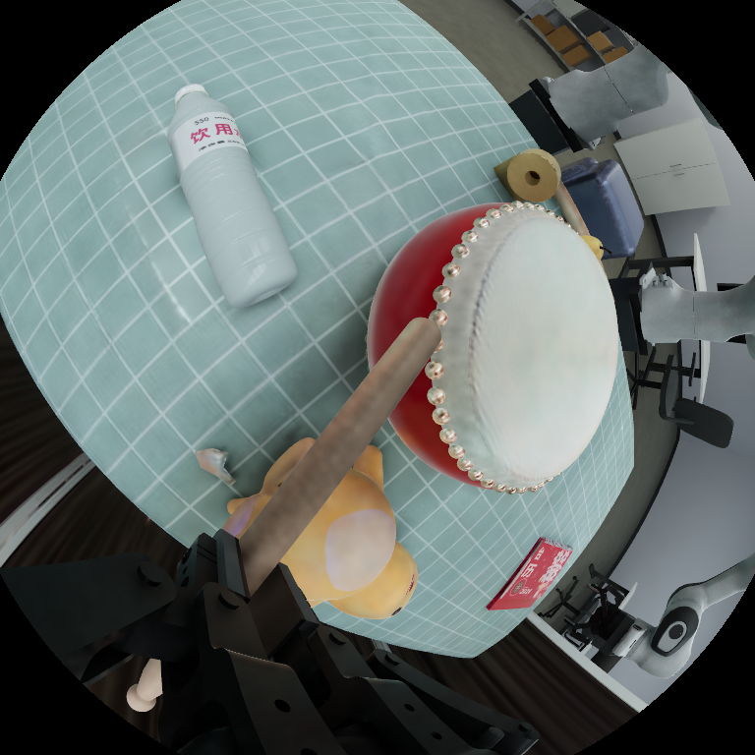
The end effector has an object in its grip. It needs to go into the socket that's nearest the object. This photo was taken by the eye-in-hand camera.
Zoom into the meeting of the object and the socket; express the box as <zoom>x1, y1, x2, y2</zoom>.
<zoom>280, 110, 630, 460</zoom>
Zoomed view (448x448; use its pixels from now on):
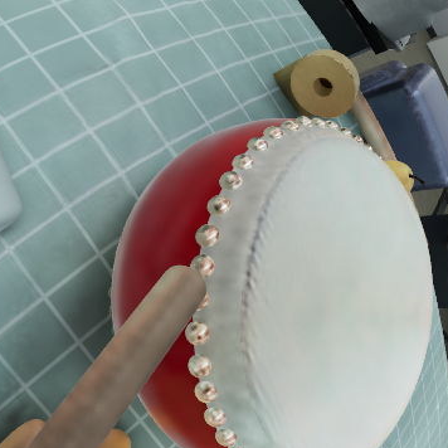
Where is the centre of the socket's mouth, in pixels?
(322, 87)
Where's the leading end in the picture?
(190, 277)
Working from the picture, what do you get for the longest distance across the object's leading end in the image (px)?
39 px
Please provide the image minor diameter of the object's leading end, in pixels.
22 px
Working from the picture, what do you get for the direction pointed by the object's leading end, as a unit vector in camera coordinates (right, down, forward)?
[0.57, -0.74, 0.36]
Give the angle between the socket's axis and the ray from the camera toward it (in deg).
17 deg
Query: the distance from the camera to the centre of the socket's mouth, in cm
36.0 cm
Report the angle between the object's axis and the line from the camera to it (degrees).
55 deg
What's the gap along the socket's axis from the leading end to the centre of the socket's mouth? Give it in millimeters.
Hard to tell from this far: probably 259 to 296 mm. A closer look would settle it.
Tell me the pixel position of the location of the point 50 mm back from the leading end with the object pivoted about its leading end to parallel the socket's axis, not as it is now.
(102, 397)
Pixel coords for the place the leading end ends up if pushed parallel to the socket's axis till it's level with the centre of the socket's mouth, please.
(327, 85)
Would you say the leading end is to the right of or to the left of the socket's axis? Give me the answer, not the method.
Right
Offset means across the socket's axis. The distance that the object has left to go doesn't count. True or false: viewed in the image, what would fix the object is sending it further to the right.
False
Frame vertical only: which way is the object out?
Toward the top
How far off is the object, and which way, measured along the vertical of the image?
3.5 mm toward the top
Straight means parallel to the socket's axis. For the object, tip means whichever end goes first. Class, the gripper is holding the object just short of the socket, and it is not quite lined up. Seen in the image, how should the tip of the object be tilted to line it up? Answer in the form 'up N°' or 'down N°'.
down 3°
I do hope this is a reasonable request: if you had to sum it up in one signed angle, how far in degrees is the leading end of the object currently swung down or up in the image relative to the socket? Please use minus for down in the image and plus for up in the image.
+3°
